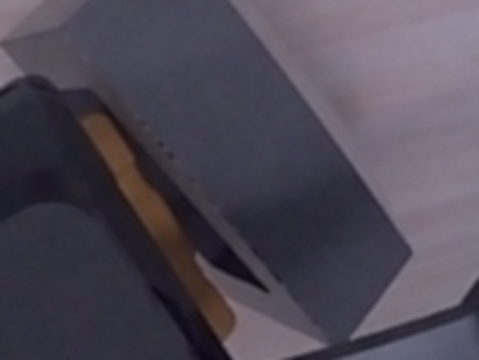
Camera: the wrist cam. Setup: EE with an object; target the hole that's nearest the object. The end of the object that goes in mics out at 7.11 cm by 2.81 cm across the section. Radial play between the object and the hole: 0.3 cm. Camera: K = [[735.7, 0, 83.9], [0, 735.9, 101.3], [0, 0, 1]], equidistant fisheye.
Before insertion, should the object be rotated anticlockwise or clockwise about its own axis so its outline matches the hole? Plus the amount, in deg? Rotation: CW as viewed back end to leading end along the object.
0°
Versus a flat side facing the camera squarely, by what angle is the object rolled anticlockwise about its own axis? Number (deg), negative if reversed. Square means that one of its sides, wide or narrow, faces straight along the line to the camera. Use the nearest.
-24
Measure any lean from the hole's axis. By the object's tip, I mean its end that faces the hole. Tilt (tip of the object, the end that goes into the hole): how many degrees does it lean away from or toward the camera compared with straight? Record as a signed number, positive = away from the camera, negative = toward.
16°
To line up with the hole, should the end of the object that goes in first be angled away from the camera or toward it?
toward
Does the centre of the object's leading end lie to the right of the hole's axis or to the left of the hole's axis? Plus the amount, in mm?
2.7 mm right
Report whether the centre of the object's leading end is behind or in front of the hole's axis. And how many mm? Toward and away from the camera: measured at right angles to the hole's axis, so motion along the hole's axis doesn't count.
Hard to tell from this view: somewhere between 5.0 mm in front and 9.0 mm behind. I'd look again from closer, or from another side.
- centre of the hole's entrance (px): [161, 192]
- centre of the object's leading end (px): [148, 221]
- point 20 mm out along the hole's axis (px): [110, 246]
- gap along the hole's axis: 8.8 mm
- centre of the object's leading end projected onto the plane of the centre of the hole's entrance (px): [170, 197]
